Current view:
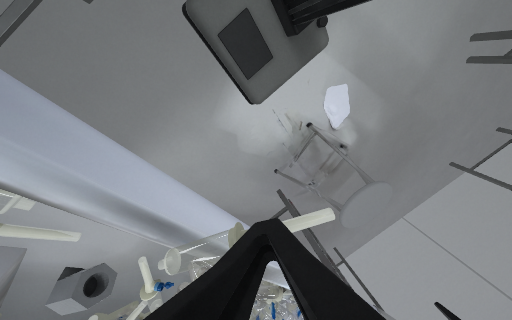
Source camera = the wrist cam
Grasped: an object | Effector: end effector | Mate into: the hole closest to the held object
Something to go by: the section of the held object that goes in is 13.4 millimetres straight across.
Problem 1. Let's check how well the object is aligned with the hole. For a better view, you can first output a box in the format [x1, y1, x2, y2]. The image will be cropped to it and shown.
[0, 30, 290, 320]
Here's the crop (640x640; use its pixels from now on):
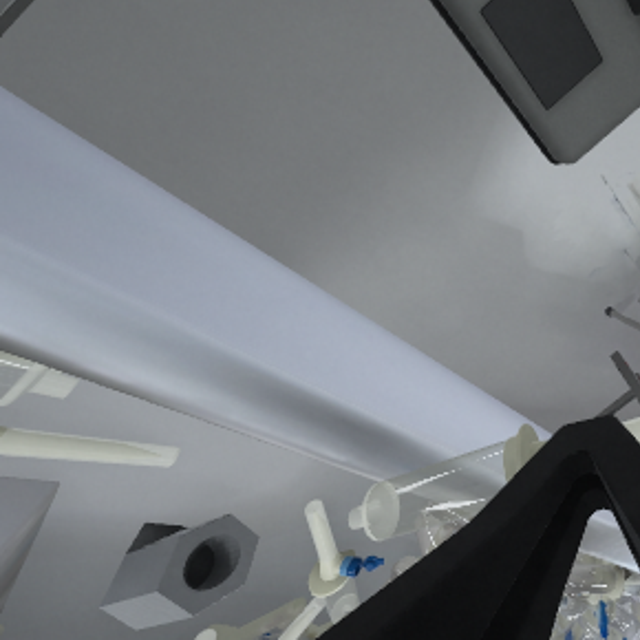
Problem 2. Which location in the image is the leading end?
(355, 518)
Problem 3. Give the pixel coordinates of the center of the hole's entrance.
(213, 561)
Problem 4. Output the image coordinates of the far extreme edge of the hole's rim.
(240, 553)
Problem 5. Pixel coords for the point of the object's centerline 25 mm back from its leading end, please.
(446, 490)
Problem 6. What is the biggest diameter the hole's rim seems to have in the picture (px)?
67
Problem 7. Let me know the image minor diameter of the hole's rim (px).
44
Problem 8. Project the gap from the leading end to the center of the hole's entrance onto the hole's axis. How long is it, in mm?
75.4 mm
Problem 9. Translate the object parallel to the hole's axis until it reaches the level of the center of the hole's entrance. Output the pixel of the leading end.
(188, 568)
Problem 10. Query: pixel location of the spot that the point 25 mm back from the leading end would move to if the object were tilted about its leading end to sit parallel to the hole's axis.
(430, 495)
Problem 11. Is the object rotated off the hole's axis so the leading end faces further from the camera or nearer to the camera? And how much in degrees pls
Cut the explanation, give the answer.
14 degrees nearer
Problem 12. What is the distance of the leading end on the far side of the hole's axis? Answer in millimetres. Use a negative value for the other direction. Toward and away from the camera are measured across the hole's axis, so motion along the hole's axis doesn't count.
-6.4
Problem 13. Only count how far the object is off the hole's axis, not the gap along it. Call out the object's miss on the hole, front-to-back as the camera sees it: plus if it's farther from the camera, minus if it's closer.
-6.4 mm
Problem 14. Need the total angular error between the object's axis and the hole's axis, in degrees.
14
